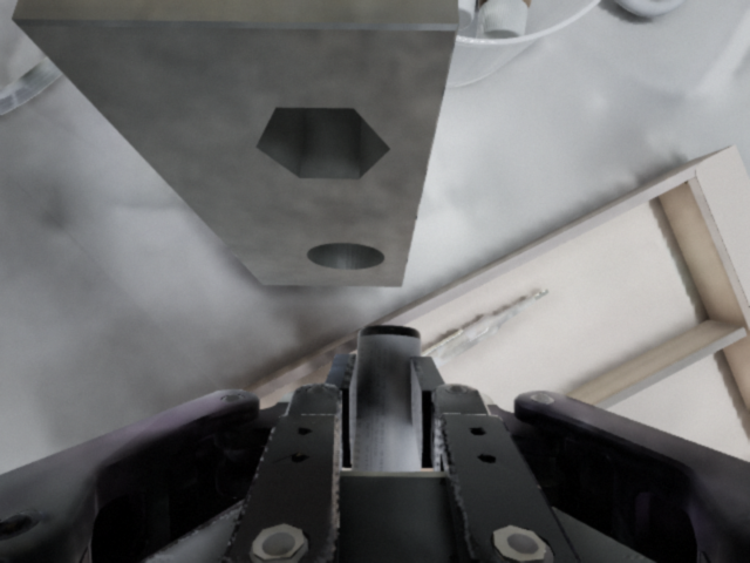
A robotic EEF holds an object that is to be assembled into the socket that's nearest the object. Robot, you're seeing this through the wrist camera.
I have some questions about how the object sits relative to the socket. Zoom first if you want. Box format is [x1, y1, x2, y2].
[190, 190, 510, 510]
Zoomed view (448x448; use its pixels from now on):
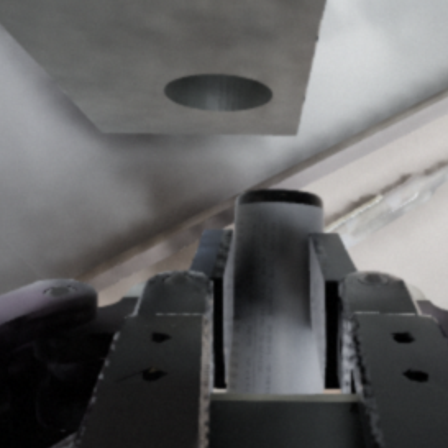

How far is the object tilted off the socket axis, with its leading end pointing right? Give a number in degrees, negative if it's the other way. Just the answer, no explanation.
1

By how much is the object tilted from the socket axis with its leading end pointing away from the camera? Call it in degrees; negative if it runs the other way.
0

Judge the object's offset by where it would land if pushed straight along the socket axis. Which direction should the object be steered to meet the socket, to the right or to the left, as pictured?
It should be steered to the left.

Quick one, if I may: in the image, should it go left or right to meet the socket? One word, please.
left

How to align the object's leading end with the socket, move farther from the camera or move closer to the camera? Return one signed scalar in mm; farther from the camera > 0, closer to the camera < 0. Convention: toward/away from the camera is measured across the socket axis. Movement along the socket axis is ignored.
-7.5

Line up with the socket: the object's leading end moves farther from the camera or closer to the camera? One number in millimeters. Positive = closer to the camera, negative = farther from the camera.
7.5

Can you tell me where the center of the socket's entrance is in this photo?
(218, 94)

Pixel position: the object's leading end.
(279, 195)

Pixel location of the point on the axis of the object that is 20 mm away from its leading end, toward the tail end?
(277, 271)

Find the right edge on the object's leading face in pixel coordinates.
(323, 197)

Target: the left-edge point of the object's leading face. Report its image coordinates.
(236, 193)

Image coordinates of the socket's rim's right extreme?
(272, 95)

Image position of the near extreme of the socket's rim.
(215, 74)

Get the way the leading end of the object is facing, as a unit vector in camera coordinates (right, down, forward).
[0.04, -0.96, 0.28]

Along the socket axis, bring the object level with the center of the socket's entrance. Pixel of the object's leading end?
(280, 104)
